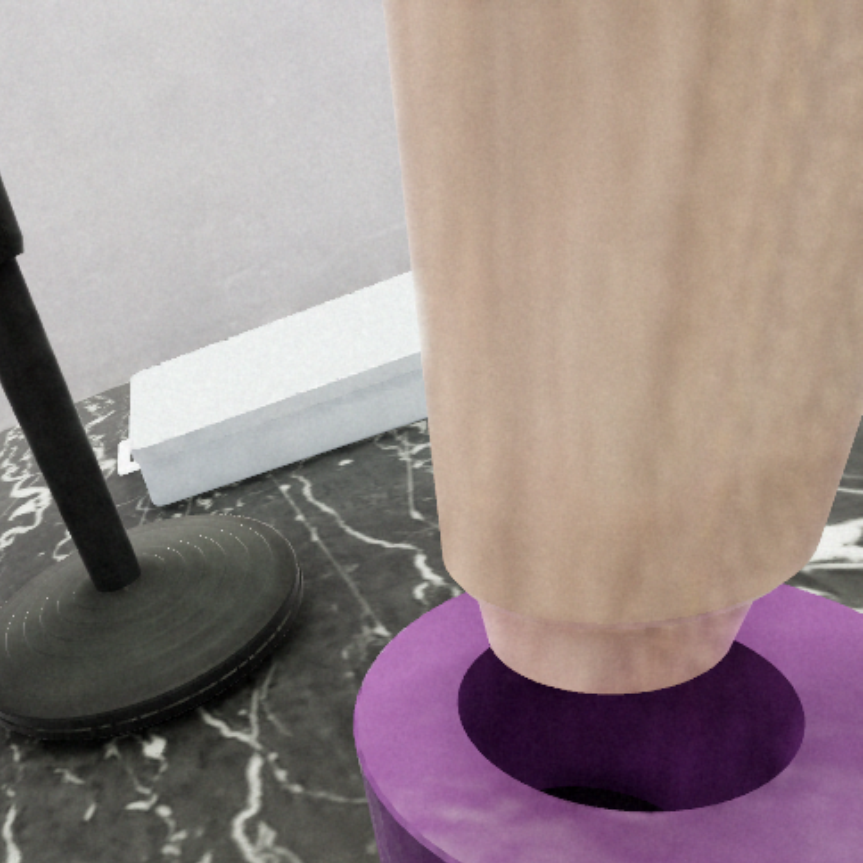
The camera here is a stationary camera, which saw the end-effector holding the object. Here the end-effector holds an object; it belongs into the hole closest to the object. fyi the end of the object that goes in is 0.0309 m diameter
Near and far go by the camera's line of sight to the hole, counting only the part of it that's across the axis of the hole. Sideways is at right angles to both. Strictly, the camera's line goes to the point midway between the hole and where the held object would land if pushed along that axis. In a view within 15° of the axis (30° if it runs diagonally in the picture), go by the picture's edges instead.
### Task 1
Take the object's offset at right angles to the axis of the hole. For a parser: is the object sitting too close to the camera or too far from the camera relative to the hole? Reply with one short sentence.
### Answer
It is too far from the camera.
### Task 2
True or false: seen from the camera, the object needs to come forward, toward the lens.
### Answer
True
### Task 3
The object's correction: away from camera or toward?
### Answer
Toward the camera.
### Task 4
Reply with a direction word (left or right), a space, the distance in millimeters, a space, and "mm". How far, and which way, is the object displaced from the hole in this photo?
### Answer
left 2 mm
